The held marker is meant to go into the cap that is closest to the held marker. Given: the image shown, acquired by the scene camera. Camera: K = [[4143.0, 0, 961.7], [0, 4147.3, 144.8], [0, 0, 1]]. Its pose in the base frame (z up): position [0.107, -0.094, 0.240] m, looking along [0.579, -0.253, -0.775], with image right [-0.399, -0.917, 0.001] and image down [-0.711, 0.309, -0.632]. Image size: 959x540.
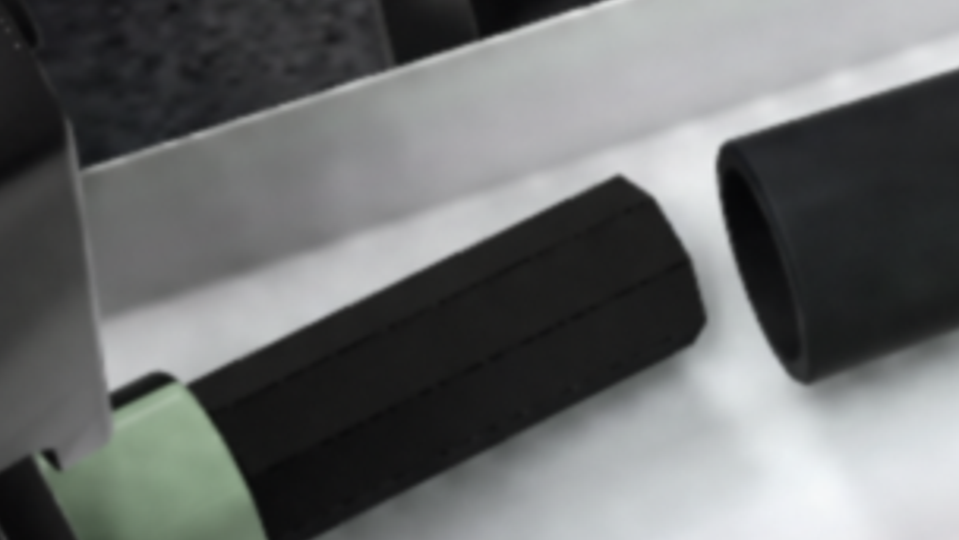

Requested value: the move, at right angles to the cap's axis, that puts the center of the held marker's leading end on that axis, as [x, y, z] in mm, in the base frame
[-4.6, 0.0, 1.4]
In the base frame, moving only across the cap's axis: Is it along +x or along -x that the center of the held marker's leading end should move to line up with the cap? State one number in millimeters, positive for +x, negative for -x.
-4.6
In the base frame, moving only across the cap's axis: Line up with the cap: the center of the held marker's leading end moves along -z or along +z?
+z
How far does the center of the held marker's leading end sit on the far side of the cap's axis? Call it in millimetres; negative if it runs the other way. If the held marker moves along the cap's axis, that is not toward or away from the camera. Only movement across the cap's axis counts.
3.8
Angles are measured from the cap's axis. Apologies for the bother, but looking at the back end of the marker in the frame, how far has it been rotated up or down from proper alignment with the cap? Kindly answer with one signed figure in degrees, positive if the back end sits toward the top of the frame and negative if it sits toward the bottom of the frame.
-7°
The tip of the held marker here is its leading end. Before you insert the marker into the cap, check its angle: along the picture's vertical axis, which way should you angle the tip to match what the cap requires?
Down
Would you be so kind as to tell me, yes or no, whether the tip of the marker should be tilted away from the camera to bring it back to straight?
No
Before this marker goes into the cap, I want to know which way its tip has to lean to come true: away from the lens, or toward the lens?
Toward the lens
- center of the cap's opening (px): (761, 264)
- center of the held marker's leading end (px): (656, 259)
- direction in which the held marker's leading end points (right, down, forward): [0.82, -0.41, 0.40]
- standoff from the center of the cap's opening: 6.5 mm
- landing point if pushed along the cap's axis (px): (739, 231)
